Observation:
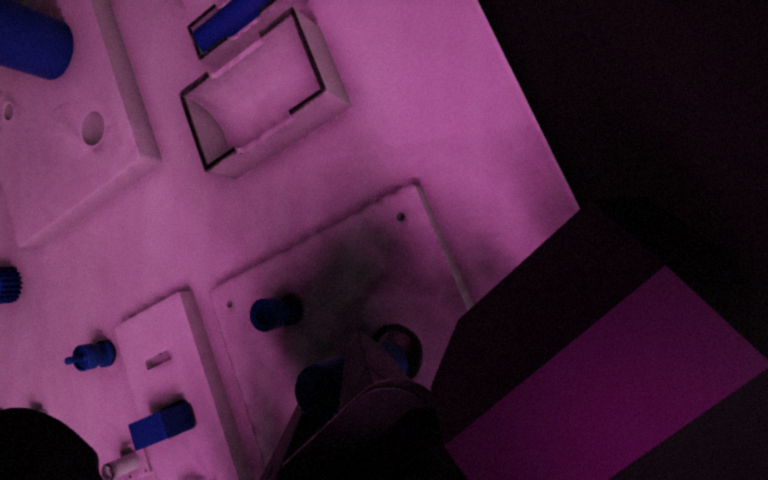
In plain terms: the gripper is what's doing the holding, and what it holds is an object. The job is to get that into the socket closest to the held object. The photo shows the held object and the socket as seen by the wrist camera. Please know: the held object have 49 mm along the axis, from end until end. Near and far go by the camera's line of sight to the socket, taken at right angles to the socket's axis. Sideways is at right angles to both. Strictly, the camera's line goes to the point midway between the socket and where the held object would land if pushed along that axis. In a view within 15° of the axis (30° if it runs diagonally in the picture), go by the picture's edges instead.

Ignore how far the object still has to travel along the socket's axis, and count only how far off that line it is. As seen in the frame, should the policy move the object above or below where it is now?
Above
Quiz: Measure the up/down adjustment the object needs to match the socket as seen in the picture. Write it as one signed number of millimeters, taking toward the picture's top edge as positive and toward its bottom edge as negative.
+1.7 mm
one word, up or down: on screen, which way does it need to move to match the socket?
up
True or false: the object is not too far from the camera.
False
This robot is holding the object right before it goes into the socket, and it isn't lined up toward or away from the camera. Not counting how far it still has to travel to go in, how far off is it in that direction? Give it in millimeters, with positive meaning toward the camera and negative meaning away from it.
-3.1 mm
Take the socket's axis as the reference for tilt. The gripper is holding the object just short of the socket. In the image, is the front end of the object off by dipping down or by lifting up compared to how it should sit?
down
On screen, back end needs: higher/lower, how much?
Lower, 1.7°
